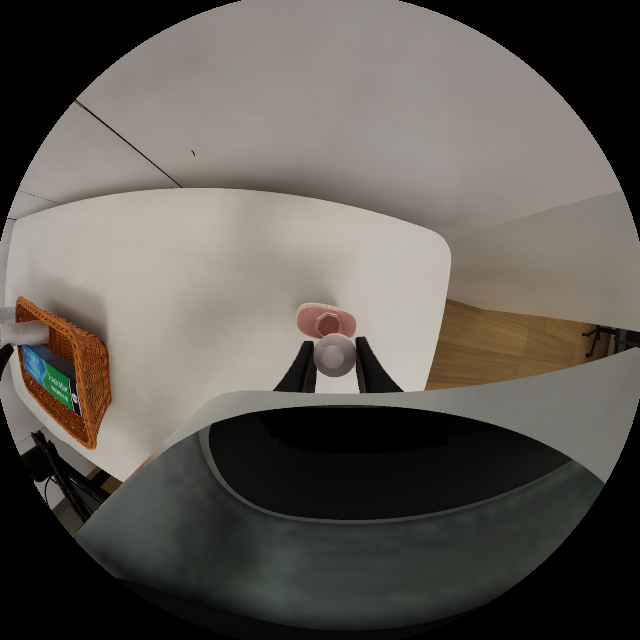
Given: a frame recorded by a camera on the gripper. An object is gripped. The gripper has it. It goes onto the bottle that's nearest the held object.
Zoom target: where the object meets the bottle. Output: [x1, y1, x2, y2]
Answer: [280, 290, 400, 410]
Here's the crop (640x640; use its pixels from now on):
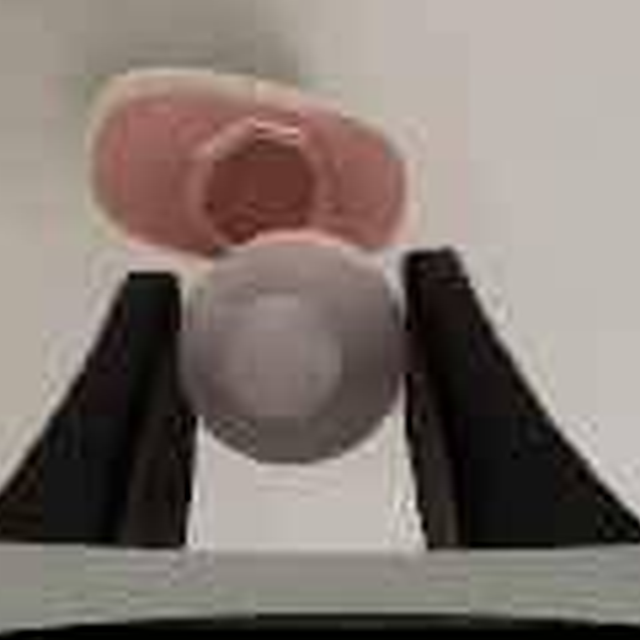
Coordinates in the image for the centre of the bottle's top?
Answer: (268, 202)
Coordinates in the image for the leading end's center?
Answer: (297, 334)
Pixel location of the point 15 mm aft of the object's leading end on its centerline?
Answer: (290, 358)
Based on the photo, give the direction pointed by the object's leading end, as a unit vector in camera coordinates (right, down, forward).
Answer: [0.12, -0.03, 0.99]
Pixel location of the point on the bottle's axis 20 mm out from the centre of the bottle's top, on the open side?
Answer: (287, 228)
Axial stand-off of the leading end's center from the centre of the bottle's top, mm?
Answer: Unclear from nearly end-on: probably 9 to 26 mm. A look from the side would settle it.
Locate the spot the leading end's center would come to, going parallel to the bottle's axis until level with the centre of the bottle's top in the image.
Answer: (285, 311)
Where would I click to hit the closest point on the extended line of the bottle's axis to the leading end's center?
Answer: (279, 216)
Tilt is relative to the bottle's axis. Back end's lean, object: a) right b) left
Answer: b
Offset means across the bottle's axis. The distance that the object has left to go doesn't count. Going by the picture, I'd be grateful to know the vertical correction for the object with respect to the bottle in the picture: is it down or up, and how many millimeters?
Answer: Up, 14.3 mm
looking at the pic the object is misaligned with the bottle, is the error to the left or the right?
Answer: to the right
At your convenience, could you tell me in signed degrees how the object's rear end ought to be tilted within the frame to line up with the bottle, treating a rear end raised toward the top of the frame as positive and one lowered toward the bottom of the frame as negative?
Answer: -4°
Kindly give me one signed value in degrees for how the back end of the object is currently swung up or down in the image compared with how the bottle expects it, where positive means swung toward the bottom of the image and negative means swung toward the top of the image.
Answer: -4°
